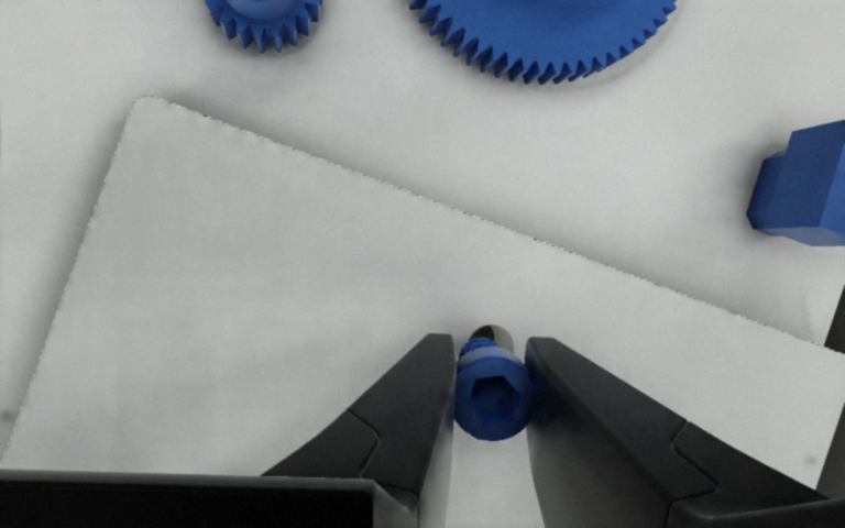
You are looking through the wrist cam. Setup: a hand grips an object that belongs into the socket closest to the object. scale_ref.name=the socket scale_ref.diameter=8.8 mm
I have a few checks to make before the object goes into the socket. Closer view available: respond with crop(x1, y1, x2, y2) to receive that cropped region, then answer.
crop(410, 300, 580, 470)
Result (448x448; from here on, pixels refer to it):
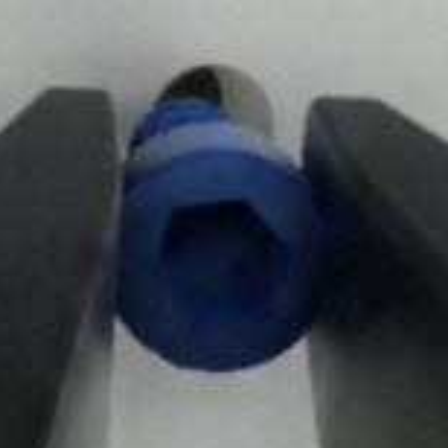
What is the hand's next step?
Swing the object's back end 9° right and 3° up in the image, pivoting on its leading end. Move the object 2.5 mm right and 1.5 mm up in the image. Then push it straight in.
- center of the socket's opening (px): [212, 127]
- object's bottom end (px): [185, 153]
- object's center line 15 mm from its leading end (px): [203, 204]
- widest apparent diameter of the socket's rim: 125 px
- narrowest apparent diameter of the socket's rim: 119 px
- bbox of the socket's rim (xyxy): [152, 65, 271, 189]
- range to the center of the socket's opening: 13.4 cm
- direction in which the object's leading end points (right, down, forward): [0.01, -0.08, 1.00]
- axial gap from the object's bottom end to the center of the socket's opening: 1.9 mm
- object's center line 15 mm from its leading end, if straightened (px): [242, 192]
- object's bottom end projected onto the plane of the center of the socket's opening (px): [178, 149]
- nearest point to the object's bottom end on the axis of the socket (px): [219, 131]
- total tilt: 10°
